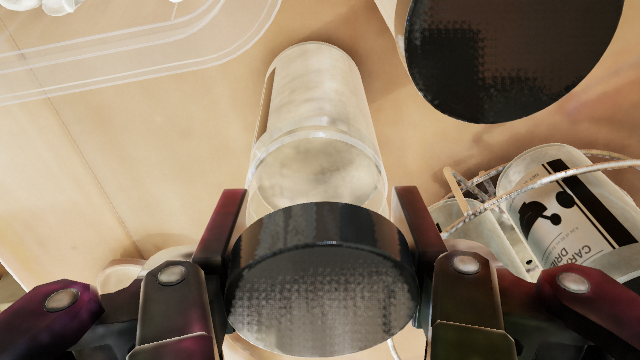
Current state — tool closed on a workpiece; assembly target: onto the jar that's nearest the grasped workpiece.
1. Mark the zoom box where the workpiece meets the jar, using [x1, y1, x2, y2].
[200, 100, 460, 360]
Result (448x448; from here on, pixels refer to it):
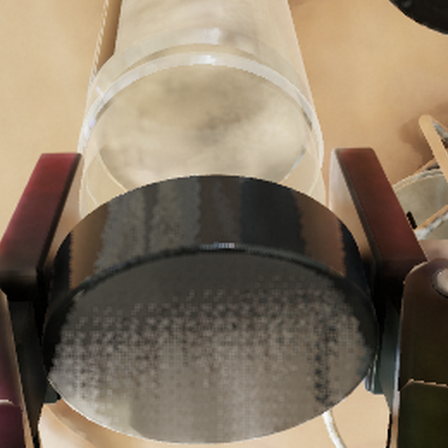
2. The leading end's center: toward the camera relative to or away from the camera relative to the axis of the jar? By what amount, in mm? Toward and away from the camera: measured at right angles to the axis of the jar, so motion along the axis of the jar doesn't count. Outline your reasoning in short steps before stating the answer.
Leading end at (207, 286), jar at (202, 210)
Gap along the axis ≈ 15.1 mm
Pushed straight on, it lands at (203, 215)
Its miss has a component of 6.0 px away from the camera
Scale that way ≈ 4.68 px/mm
Offset = 6.0 / 4.68 = 1.3 mm
Final answer: 1.3 mm away
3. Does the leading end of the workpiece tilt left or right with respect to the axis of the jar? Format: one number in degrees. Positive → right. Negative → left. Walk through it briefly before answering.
Leading end at (207, 286)
10 mm back along its center line: (210, 345)
If it were straight, that would be at (210, 342)
The difference has a component of 0.6 px right
At about 7.49 px/mm, that's 0.6 / 7.49 = 0.1 mm
Its back end leans asin(0.1 / 10) = 1° that way, so its leading end points left
Final answer: -1
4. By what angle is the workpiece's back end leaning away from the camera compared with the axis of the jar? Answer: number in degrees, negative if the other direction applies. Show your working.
Leading end at (207, 286)
10 mm back along its center line: (210, 345)
If it were straight, that would be at (210, 342)
The difference has a component of 3.2 px away from the camera
At about 4.82 px/mm, that's 3.2 / 4.82 = 0.7 mm
Its back end leans asin(0.7 / 10) = 4° that way, so its leading end points toward the camera
Final answer: 4
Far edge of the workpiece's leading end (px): (211, 373)
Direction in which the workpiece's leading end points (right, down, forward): [-0.05, -0.64, 0.77]
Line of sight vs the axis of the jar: 42°
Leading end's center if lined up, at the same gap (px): (206, 280)
